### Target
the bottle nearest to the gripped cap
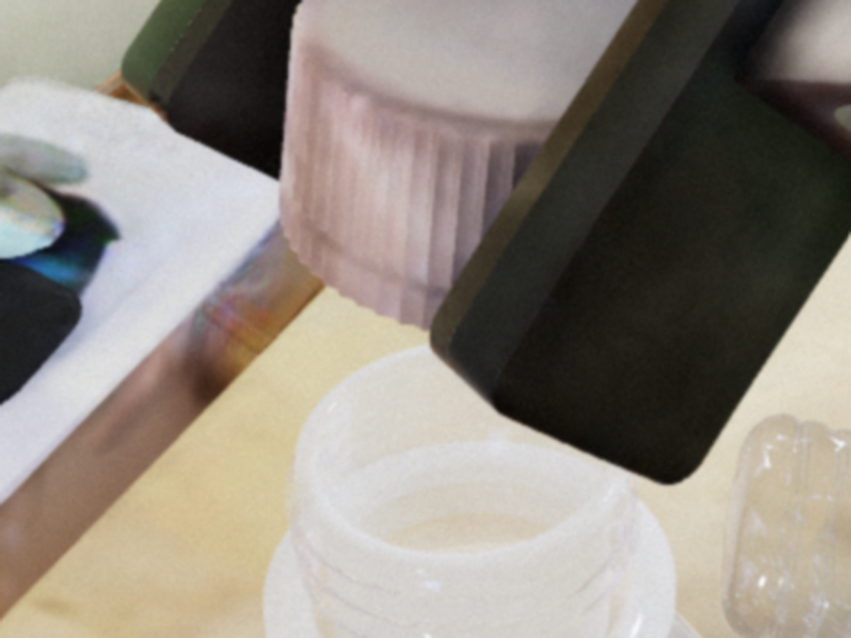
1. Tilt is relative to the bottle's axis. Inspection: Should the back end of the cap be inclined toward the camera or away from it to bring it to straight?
The back end should be inclined 4° toward the camera.
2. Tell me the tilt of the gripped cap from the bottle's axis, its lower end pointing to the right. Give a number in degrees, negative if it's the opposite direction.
-7
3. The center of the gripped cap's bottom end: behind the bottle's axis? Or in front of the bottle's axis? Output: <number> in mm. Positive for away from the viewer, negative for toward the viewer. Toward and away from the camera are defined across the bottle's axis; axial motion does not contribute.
-1
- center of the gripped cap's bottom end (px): [500, 217]
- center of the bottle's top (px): [461, 445]
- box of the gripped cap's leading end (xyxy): [278, 110, 717, 347]
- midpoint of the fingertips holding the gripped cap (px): [377, 281]
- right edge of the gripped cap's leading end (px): [718, 225]
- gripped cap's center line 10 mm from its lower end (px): [512, 90]
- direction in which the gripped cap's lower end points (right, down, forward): [-0.10, 0.90, 0.43]
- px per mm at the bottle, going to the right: 13.5
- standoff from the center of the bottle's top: 21 mm
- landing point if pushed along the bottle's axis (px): [514, 451]
